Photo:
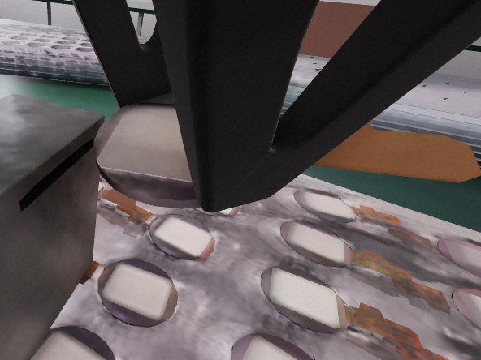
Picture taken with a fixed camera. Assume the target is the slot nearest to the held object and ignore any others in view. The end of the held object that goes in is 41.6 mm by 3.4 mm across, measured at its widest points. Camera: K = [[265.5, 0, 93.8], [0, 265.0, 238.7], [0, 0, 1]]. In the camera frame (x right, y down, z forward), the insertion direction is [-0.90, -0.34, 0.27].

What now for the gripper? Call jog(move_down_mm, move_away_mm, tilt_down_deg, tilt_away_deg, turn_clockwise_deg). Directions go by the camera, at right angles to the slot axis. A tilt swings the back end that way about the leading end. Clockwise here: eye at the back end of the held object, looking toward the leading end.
jog(11.6, 2.2, 9, 3, 14)
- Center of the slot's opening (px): (63, 167)
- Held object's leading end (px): (99, 133)
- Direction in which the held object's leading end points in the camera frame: [-0.91, -0.20, 0.36]

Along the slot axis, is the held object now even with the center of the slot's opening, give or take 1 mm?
No
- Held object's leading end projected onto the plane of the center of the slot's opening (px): (69, 125)
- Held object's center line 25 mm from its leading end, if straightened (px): (193, 156)
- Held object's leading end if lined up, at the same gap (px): (91, 176)
